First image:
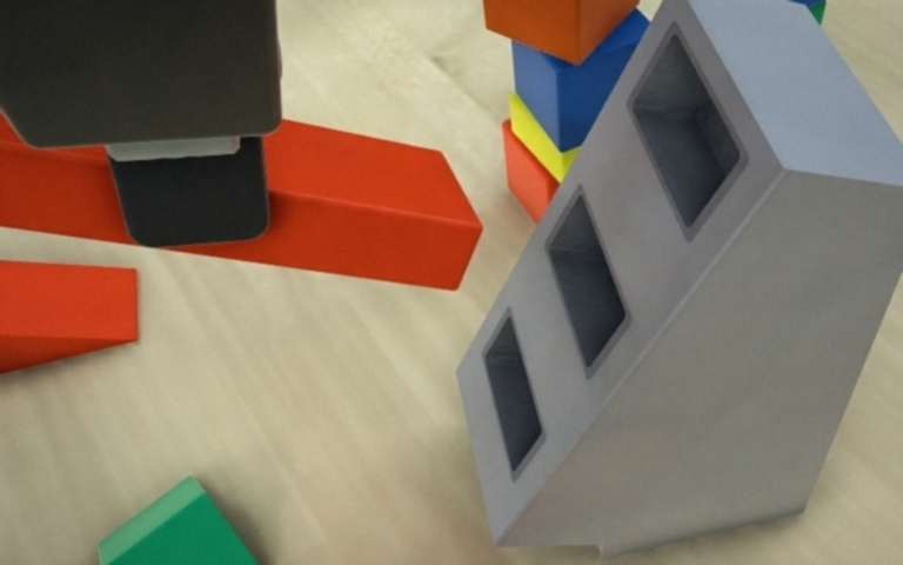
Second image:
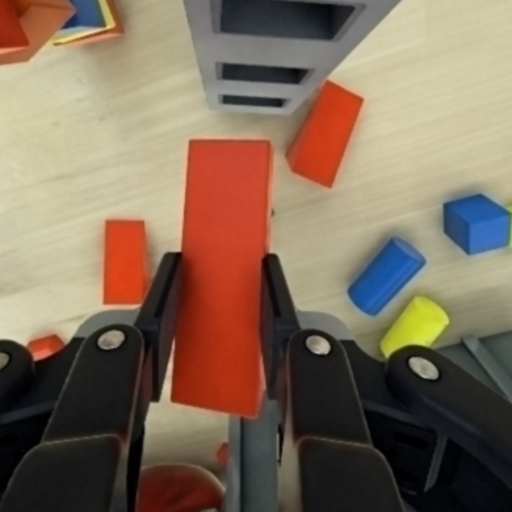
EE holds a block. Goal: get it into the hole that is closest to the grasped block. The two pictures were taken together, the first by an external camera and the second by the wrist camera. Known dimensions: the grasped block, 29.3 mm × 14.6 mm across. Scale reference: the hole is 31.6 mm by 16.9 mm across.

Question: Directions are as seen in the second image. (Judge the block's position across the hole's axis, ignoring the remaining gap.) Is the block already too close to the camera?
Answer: Yes
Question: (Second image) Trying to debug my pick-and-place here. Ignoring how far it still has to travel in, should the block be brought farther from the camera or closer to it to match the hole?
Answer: Farther
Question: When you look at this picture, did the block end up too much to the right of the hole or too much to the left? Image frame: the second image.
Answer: left
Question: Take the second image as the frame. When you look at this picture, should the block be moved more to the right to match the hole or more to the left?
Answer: right
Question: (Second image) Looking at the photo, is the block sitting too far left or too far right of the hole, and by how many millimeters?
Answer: Too far left, 10 mm
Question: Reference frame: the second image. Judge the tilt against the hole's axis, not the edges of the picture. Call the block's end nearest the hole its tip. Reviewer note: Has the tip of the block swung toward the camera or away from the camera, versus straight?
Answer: The tip has swung 4.4° away from the camera.
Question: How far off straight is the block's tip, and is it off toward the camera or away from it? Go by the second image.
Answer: 4.4°, away from the camera
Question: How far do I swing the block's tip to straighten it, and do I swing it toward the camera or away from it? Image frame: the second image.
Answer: 4.4°, toward the camera
